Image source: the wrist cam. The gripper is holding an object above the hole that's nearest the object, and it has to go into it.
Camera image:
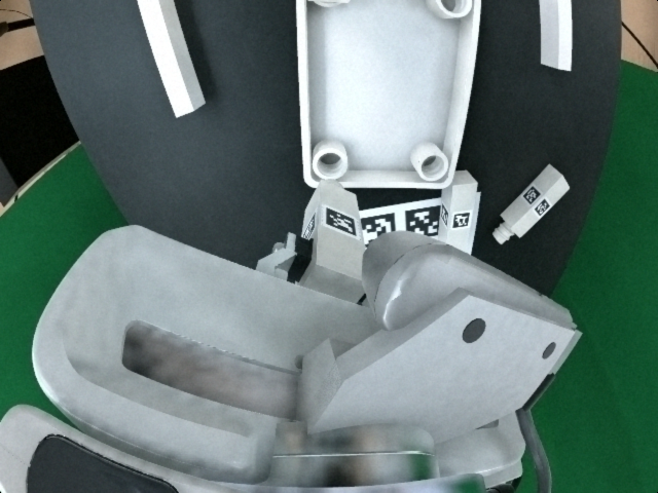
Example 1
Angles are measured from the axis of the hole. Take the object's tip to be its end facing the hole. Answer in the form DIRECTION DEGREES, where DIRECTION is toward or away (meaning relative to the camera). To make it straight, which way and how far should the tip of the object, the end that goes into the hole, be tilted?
toward 5
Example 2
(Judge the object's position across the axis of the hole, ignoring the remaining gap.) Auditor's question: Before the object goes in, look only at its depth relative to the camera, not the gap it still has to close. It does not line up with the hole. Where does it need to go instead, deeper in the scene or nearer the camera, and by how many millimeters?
Nearer the camera, 11.5 mm
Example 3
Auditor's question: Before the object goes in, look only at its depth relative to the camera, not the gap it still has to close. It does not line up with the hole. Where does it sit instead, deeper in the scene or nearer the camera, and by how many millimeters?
Deeper in the scene, 11.5 mm
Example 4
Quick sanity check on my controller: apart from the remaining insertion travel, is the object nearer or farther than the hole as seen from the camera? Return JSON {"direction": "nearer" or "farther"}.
{"direction": "farther"}
